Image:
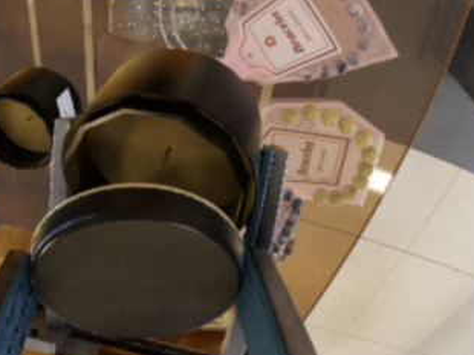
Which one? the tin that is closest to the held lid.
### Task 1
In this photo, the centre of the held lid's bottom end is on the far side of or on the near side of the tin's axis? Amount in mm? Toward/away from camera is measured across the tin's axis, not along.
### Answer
16.9 mm to the far side
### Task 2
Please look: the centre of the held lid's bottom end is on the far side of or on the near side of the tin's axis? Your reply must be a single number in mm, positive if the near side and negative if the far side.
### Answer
-16.9
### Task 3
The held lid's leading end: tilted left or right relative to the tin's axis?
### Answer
Left
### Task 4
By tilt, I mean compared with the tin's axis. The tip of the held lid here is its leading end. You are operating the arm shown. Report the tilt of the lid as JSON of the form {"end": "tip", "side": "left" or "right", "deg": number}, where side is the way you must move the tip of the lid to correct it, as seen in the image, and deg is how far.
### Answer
{"end": "tip", "side": "right", "deg": 15}
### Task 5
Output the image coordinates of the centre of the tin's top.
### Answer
[150, 194]
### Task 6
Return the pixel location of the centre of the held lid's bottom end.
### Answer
[137, 264]
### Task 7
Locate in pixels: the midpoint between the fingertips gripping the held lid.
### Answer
[137, 274]
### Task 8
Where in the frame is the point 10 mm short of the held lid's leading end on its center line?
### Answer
[136, 290]
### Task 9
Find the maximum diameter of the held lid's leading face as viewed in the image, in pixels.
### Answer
211
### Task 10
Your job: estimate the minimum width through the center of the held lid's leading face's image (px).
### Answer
134
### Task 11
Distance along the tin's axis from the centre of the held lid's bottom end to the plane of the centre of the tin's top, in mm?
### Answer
13.9 mm
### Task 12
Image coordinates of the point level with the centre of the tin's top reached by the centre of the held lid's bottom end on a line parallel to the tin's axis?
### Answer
[148, 233]
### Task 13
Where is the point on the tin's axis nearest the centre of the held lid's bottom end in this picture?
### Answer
[137, 225]
